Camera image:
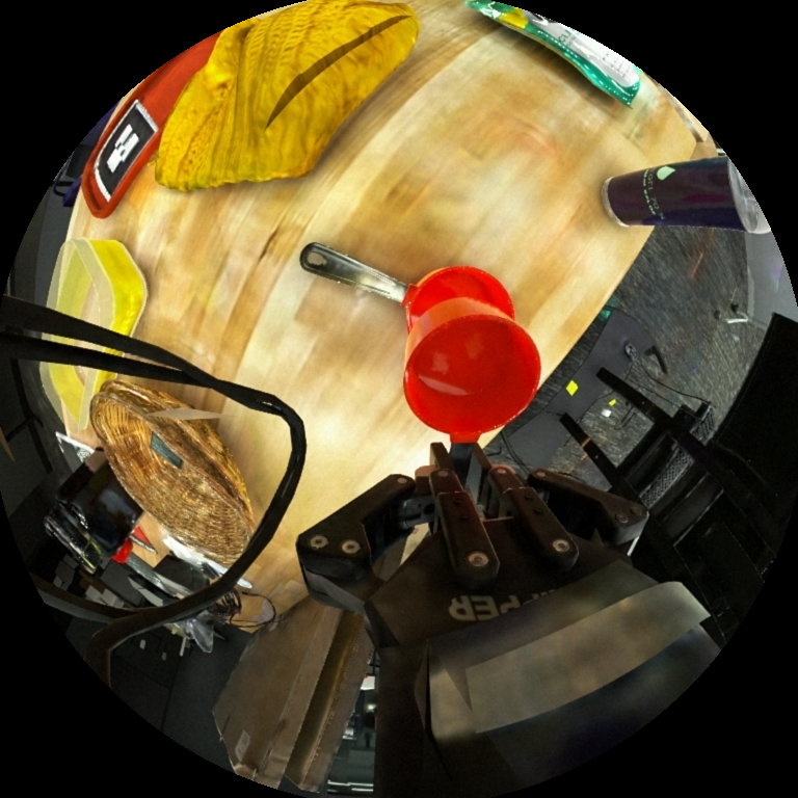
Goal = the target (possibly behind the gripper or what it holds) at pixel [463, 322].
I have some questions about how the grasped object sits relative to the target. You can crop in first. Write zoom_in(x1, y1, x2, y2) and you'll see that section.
zoom_in(320, 180, 570, 430)
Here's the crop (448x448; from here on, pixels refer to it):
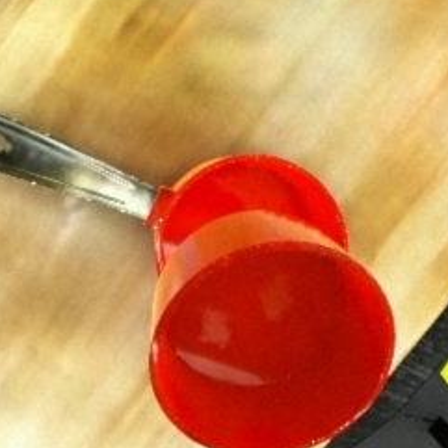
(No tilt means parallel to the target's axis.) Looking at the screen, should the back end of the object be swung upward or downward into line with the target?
upward
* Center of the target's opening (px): [255, 254]
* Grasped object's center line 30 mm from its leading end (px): [277, 359]
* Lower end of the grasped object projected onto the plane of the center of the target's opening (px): [232, 276]
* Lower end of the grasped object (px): [254, 306]
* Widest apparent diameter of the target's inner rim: 184 px
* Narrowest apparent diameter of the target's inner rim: 180 px
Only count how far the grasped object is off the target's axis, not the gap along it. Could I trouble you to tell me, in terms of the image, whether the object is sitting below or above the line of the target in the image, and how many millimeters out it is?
Below, 8.5 mm
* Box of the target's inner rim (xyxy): [160, 160, 342, 342]
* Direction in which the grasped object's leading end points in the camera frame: [0.00, -0.58, 0.82]
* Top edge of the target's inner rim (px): [260, 159]
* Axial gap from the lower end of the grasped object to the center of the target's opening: 37.2 mm
